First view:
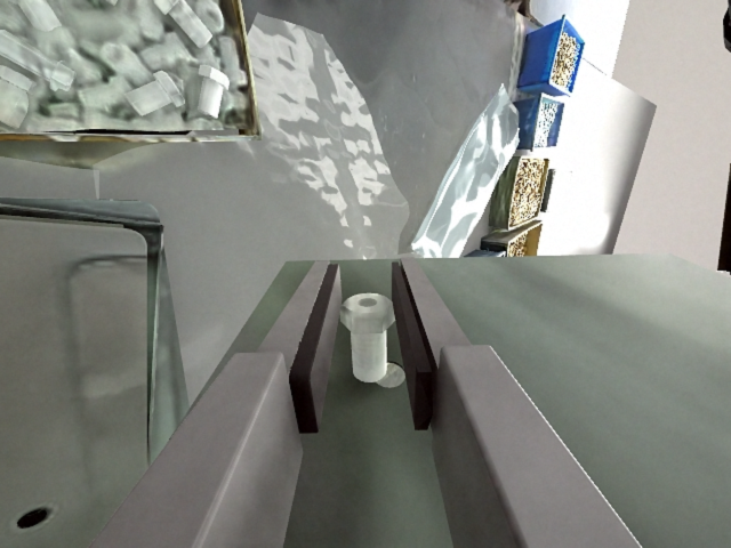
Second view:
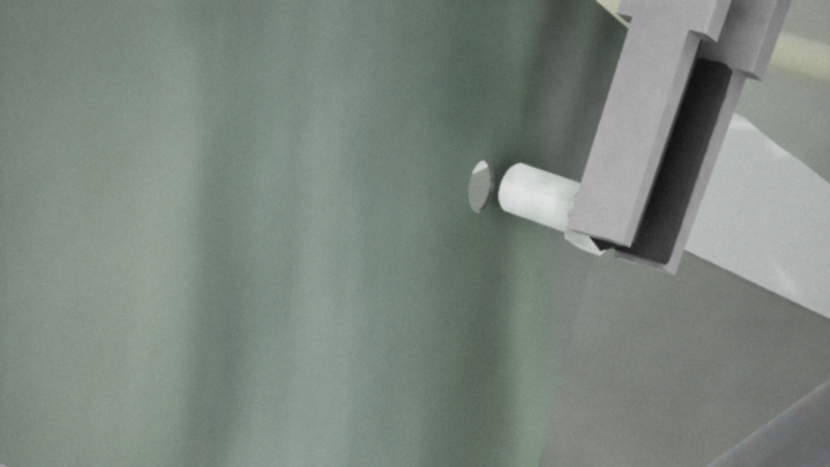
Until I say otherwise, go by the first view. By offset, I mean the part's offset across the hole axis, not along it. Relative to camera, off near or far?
Near

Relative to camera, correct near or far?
Far

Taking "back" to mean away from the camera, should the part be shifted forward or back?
back

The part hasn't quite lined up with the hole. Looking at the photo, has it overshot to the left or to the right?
It has overshot to the left.

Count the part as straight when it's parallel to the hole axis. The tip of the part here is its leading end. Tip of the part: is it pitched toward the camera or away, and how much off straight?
Toward, 9°

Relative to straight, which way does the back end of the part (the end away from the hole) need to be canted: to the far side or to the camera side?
Camera side

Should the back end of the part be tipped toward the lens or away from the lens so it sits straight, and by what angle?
Toward the lens, 9°
